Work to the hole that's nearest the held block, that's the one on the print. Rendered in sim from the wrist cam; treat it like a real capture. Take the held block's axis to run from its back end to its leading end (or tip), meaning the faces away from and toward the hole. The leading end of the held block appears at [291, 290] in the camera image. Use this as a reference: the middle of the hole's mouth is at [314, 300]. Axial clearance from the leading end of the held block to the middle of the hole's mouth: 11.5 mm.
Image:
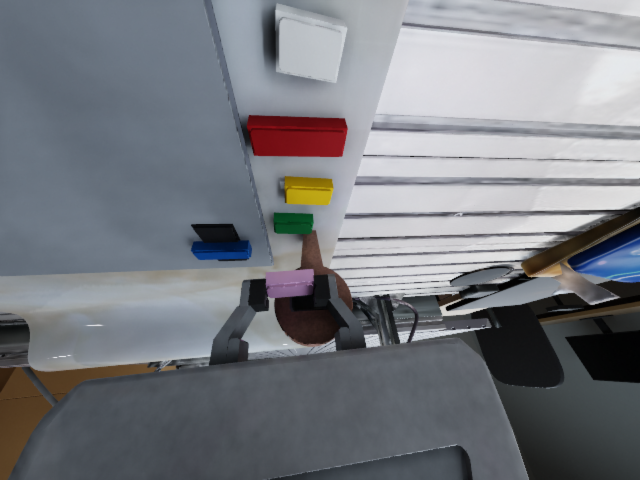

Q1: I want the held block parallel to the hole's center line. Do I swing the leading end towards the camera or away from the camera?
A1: Away

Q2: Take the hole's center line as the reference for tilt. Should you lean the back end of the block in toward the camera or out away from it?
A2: toward

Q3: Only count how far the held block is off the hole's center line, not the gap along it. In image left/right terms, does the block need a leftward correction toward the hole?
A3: No

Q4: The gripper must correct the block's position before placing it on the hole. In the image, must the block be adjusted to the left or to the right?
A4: To the right

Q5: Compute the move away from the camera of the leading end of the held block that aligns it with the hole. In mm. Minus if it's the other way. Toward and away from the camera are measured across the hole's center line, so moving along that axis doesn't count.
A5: -4

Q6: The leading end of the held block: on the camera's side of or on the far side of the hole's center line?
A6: Far side

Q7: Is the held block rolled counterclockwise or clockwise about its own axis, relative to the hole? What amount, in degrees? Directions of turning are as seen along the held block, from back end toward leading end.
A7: 2° counterclockwise

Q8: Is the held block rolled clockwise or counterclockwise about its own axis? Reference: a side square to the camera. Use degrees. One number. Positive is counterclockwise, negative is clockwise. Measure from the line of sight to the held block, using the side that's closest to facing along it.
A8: -5

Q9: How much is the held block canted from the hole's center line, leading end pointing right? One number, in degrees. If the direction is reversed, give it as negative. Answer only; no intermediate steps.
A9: +2
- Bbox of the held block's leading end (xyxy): [268, 281, 313, 299]
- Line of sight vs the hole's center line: 15°
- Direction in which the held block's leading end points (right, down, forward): [-0.05, 0.69, 0.72]
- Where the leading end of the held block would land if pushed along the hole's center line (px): [291, 294]
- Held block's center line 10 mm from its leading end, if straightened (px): [290, 285]
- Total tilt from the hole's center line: 12°
